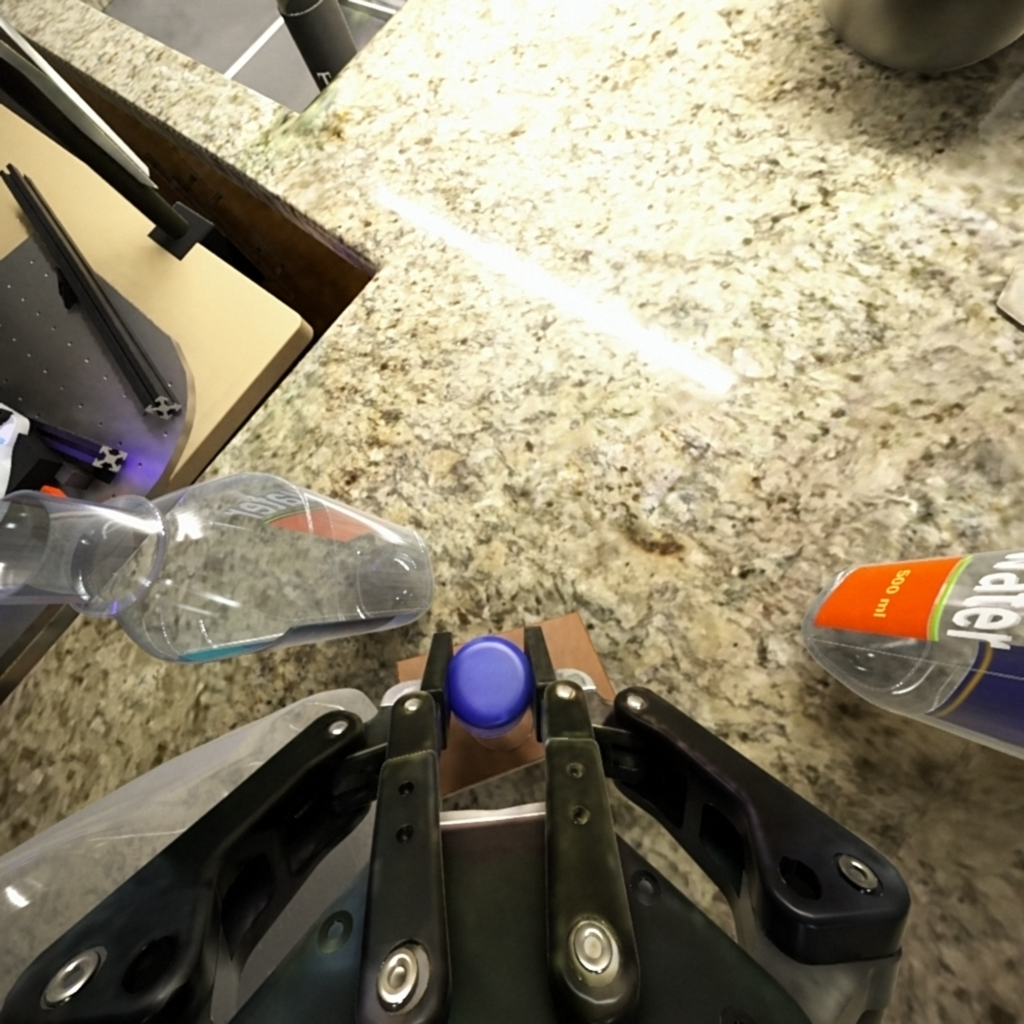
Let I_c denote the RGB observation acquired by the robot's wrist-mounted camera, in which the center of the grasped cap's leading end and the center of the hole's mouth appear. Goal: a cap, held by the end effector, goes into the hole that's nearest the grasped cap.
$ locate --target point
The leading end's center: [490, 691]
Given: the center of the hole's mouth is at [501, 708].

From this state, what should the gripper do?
Tilt the cap's back end 3 degrees right and 3 degrees up in the image, pivoting on its leading end. Move the cap 0.7 cm right and 0.1 cm up in the image. Then slide it straight in.
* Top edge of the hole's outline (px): [502, 671]
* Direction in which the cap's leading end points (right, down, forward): [-0.04, 0.60, 0.80]
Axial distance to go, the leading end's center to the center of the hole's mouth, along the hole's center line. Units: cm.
Hard to tell when looking along the axis: about 2.5 to 4.5 cm. A look from the side would help.
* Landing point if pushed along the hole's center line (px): [487, 710]
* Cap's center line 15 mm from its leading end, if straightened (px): [491, 680]
